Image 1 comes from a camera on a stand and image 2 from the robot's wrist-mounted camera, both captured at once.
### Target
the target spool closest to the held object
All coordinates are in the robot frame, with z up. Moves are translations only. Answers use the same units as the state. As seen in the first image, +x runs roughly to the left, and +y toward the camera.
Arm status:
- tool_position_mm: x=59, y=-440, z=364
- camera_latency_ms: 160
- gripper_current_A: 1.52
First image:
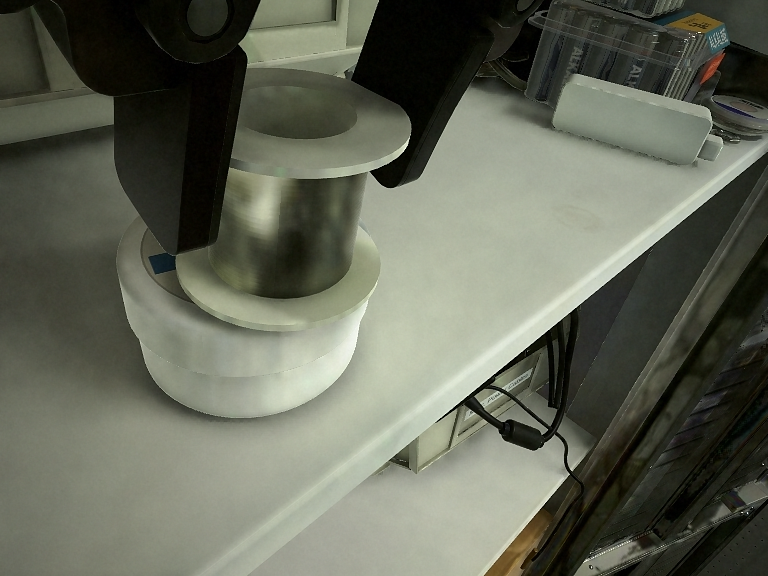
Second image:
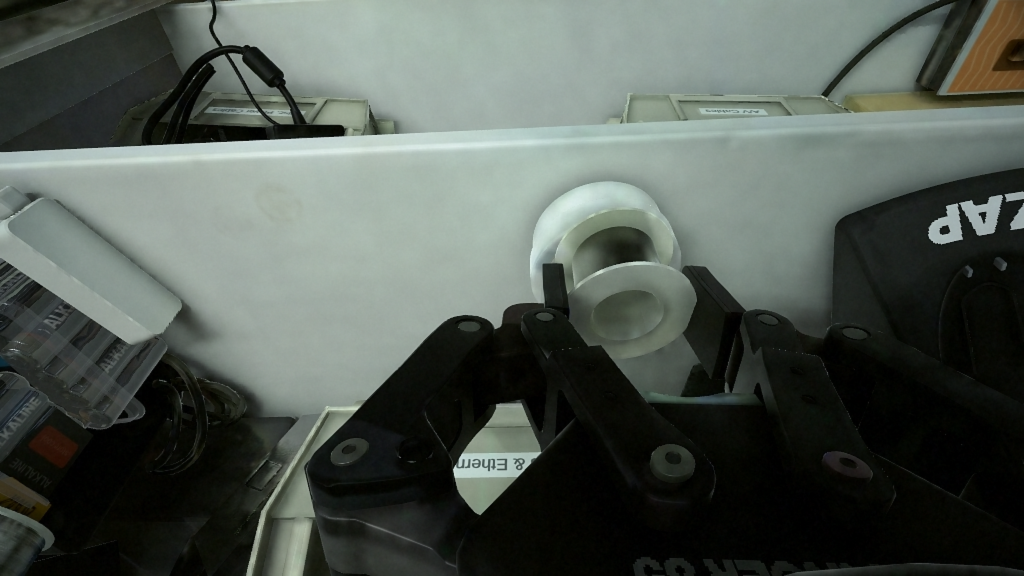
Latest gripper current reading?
1.52 A

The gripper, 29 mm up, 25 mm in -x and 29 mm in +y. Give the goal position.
x=34, y=-411, z=393
